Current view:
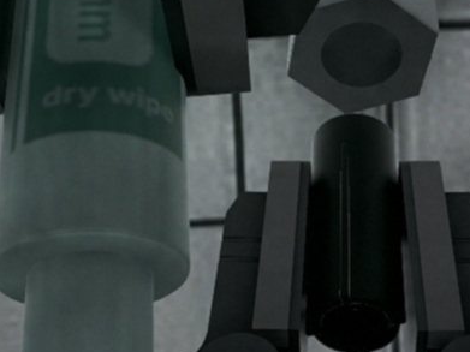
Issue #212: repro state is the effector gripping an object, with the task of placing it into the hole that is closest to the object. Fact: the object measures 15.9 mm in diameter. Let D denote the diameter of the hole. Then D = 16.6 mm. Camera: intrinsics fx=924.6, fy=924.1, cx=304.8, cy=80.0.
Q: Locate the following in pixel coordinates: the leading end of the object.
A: (353, 145)
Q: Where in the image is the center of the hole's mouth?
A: (361, 55)
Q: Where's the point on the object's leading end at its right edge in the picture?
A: (396, 144)
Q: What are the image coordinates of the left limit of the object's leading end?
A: (311, 145)
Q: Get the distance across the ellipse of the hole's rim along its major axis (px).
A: 82 px
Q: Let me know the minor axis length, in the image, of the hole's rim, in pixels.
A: 65 px
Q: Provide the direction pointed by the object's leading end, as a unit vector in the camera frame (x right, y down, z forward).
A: [0.04, -0.60, 0.80]
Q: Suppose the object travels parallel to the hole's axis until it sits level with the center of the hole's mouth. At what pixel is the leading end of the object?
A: (352, 68)
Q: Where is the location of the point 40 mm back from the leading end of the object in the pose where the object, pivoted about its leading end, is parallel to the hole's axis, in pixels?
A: (356, 323)
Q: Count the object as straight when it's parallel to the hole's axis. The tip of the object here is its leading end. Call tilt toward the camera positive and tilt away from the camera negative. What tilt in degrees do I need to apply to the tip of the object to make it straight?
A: +2°
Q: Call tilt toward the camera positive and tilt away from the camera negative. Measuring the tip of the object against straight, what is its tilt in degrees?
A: -2°
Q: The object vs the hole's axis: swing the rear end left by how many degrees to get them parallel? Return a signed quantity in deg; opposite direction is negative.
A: 0
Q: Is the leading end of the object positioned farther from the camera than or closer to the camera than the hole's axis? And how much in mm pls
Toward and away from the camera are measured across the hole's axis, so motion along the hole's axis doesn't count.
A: farther, 3 mm
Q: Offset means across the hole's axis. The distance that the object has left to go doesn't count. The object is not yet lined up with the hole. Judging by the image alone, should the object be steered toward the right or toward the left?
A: Toward the right
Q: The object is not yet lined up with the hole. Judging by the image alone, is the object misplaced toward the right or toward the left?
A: Toward the left
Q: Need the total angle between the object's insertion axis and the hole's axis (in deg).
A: 2°
